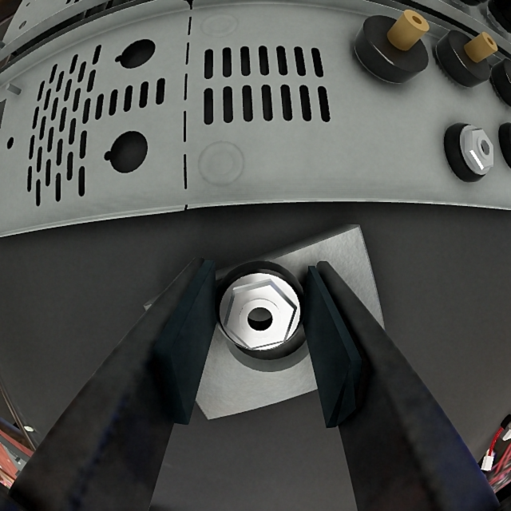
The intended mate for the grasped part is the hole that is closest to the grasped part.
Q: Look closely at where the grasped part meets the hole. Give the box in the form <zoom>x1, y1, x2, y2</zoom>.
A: <zoom>90, 160, 350, 420</zoom>
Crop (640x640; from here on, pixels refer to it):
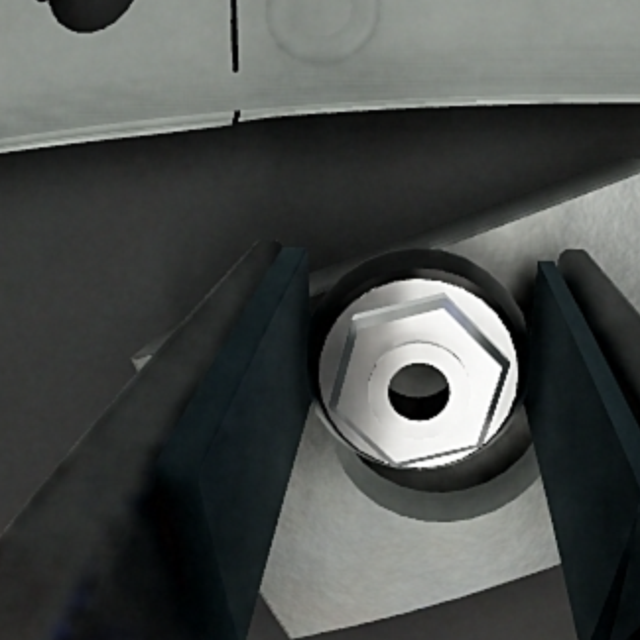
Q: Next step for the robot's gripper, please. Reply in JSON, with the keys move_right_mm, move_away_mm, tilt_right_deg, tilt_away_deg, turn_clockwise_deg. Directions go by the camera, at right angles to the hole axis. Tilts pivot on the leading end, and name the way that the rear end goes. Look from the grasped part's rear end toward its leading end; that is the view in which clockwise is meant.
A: {"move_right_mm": 2.7, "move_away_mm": 12.1, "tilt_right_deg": 1, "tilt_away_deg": 4, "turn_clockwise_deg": 0}
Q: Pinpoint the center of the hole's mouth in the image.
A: (447, 427)
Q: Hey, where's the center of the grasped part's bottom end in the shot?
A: (417, 356)
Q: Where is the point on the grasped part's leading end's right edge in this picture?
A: (526, 340)
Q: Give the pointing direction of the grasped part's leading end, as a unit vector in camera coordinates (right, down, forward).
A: [0.00, -0.07, 1.00]
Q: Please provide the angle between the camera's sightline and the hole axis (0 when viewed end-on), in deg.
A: 26°
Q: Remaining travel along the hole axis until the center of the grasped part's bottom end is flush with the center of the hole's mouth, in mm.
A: 2 mm
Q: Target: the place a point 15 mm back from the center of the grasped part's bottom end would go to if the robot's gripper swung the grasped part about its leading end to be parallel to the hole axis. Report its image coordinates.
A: (421, 400)
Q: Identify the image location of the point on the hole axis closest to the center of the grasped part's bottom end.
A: (448, 433)
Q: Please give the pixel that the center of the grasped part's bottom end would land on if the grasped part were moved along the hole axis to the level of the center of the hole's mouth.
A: (417, 352)
